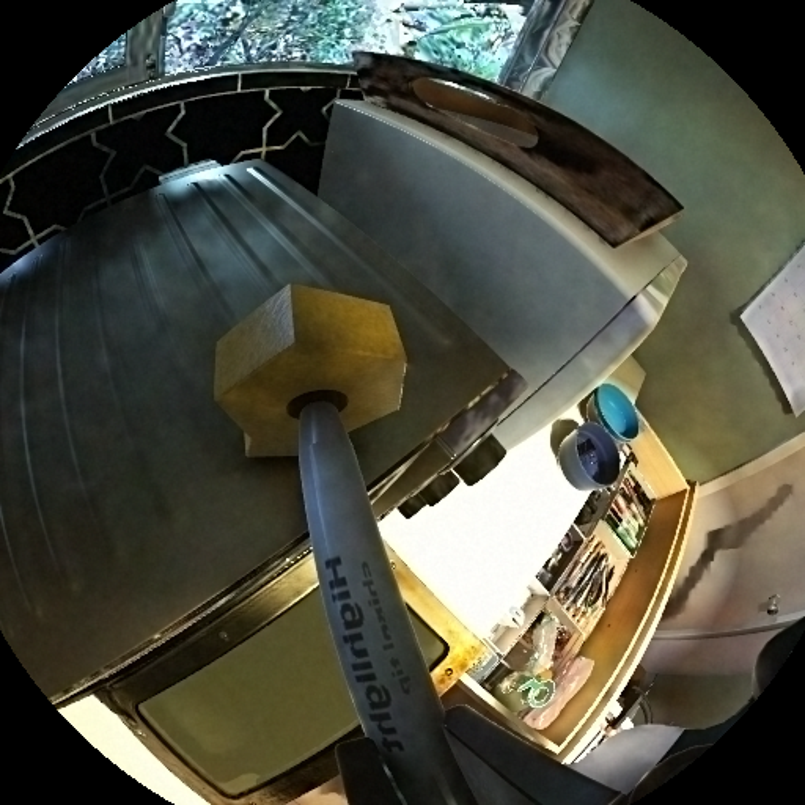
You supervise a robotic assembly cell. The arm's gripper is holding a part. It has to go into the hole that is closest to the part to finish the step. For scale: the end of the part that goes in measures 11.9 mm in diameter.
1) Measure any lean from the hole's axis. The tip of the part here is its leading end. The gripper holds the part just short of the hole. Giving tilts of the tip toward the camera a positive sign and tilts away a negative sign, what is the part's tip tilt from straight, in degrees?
-12°
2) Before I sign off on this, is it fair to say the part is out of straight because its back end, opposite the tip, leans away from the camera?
No
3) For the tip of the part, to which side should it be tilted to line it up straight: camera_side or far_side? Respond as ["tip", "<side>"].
["tip", "camera_side"]
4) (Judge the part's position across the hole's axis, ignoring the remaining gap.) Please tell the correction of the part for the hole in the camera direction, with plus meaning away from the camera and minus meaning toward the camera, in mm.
+2.4 mm
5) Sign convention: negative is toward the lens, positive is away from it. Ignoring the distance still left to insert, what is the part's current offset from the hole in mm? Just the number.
-2.4
